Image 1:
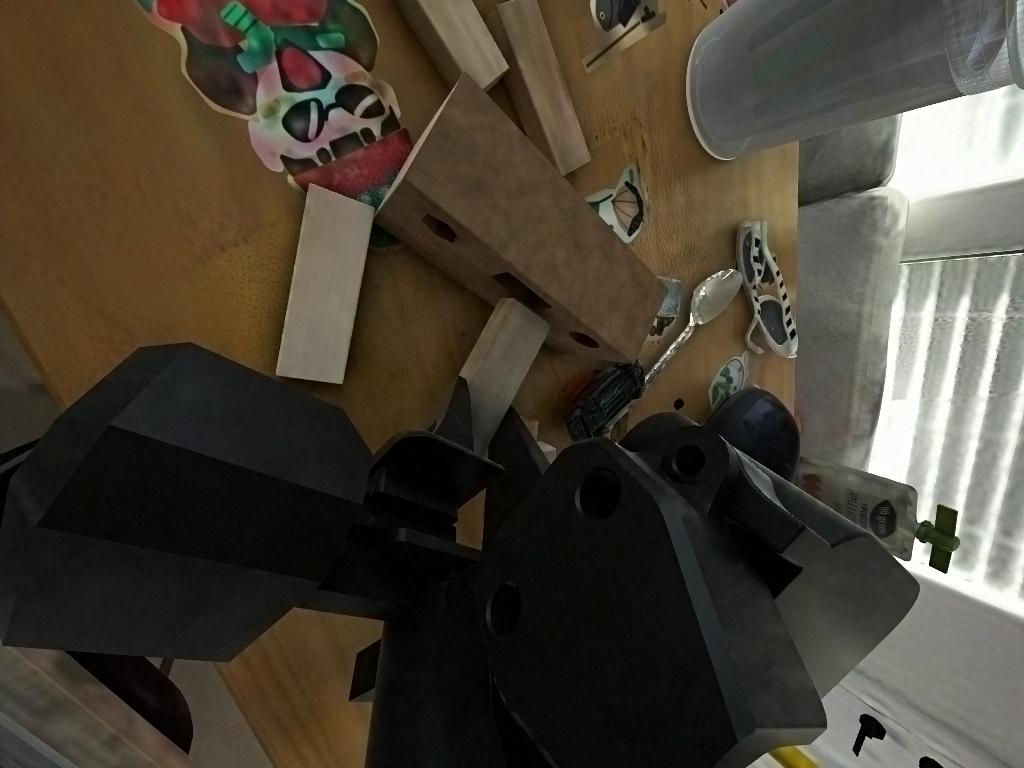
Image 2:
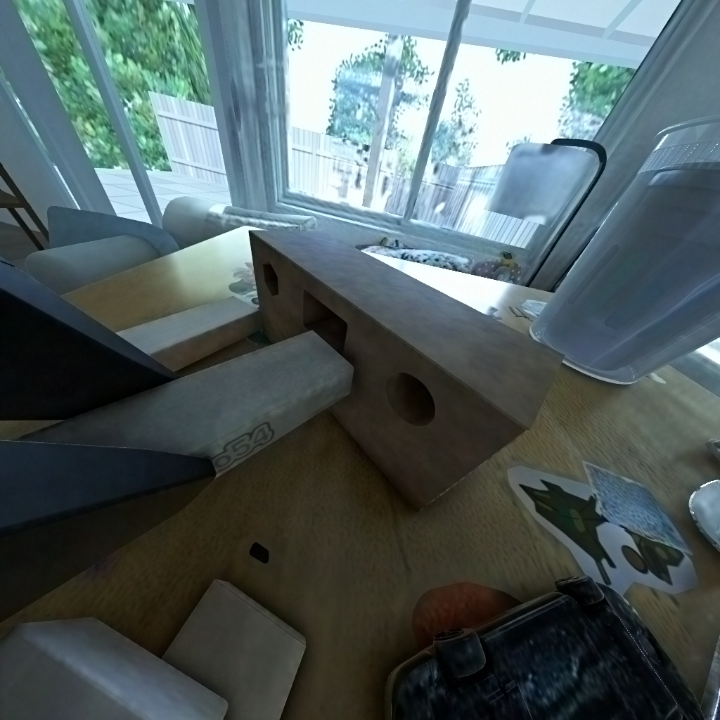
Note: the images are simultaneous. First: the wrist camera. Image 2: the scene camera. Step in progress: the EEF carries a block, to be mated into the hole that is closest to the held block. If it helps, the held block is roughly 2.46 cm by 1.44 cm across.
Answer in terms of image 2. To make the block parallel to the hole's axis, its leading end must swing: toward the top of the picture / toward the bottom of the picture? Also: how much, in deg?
3° down

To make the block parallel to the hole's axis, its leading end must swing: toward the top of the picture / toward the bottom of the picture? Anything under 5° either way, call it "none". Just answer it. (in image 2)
none

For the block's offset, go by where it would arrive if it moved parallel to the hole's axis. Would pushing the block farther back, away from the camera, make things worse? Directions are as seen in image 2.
No

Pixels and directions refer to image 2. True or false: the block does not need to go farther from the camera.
False

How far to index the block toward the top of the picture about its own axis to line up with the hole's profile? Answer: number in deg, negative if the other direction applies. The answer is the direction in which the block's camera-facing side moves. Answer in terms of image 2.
-1

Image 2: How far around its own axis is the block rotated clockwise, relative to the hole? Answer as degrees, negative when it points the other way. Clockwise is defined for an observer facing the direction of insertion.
-1

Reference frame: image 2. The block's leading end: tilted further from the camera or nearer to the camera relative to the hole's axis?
nearer

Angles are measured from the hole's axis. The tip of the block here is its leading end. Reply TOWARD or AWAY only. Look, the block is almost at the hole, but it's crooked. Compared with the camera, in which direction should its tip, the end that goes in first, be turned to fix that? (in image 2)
AWAY
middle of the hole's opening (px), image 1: [521, 292]
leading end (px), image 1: [526, 311]
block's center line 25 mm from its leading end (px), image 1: [501, 358]
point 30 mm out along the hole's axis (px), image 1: [490, 352]
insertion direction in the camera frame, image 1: [0.45, -0.89, 0.11]
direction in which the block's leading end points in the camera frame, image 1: [0.47, -0.88, 0.05]
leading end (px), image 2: [330, 361]
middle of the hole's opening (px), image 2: [322, 324]
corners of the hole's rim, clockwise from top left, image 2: [303, 288], [348, 323], [341, 361], [303, 325]
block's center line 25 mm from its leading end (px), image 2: [264, 393]
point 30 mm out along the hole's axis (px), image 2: [237, 349]
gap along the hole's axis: 3.1 mm
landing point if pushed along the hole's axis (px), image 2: [337, 358]
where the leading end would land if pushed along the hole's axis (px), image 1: [529, 306]

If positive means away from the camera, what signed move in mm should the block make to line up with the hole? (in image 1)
-12.7 mm

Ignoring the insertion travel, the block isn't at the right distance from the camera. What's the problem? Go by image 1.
It's too far from the camera.
